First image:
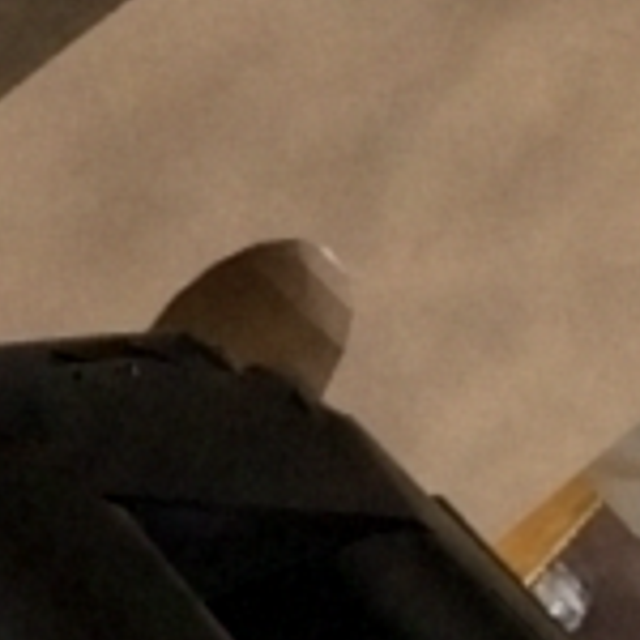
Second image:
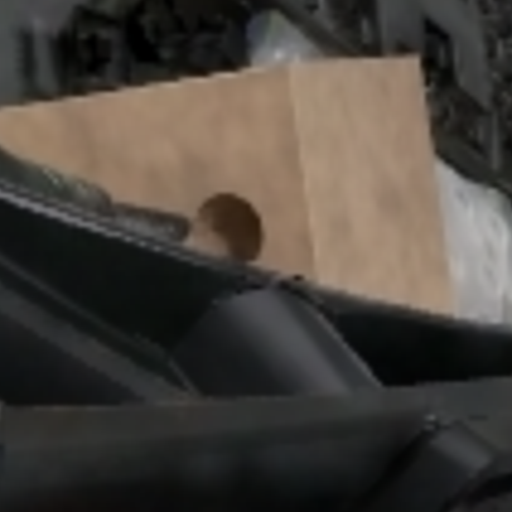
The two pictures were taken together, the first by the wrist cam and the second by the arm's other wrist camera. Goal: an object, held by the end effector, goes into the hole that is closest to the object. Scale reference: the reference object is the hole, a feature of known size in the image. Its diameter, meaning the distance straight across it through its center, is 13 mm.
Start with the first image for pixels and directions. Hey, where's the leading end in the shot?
(407, 533)
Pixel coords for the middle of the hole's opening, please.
(235, 367)
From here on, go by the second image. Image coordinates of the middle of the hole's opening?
(227, 233)
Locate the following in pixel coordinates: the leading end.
(179, 228)
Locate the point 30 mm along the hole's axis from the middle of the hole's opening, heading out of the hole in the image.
(112, 258)
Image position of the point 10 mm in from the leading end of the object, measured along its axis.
(141, 223)
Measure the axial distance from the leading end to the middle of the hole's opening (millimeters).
12
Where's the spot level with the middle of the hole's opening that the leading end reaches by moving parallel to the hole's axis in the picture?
(222, 219)
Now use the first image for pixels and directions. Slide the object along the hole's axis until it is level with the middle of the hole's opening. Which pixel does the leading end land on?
(259, 390)
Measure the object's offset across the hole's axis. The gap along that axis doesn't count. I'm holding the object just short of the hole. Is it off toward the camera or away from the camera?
It's off away from the camera.
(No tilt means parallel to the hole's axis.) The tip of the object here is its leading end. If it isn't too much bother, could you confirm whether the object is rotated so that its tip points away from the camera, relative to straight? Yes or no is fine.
No
